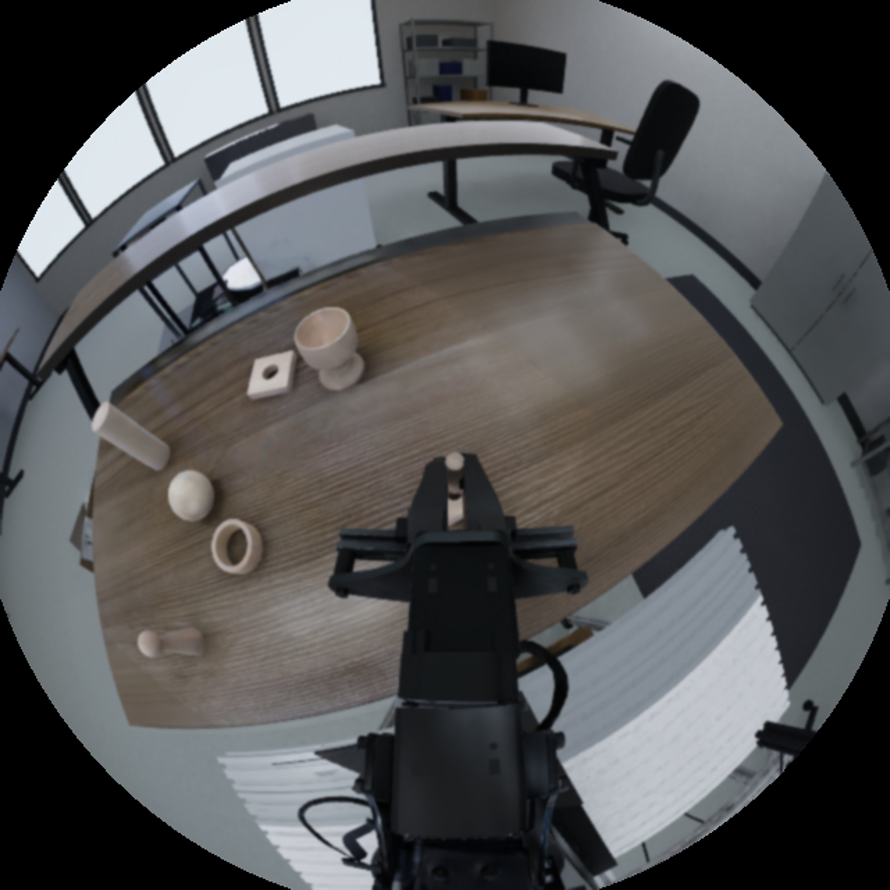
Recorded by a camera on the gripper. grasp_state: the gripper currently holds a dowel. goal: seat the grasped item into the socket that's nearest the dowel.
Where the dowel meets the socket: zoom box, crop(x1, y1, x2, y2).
crop(390, 430, 530, 570)
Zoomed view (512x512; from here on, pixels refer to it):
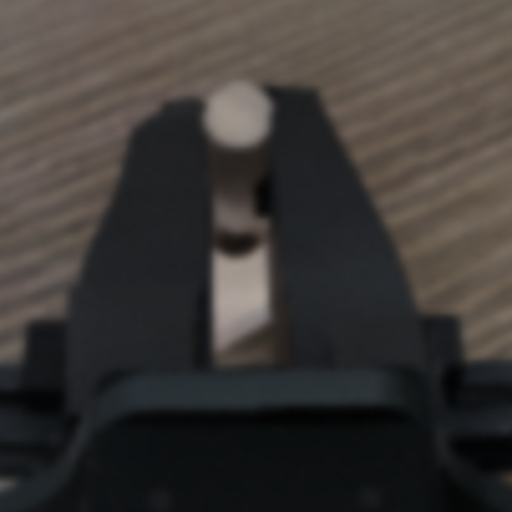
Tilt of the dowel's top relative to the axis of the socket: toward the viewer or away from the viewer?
toward
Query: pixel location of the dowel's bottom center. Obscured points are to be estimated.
(239, 206)
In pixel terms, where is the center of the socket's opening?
(237, 230)
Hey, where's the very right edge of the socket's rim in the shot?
(265, 229)
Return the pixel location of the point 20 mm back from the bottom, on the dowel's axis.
(238, 174)
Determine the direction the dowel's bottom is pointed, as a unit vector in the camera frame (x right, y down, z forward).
[0.04, 0.36, 0.93]
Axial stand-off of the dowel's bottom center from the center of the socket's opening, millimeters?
Can't tell exactly at this size: roughly 9 to 31 mm. A closer look would settle it.
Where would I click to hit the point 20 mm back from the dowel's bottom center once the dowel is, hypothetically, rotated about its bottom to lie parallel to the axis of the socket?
(238, 166)
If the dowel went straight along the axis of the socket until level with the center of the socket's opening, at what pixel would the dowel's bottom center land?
(239, 231)
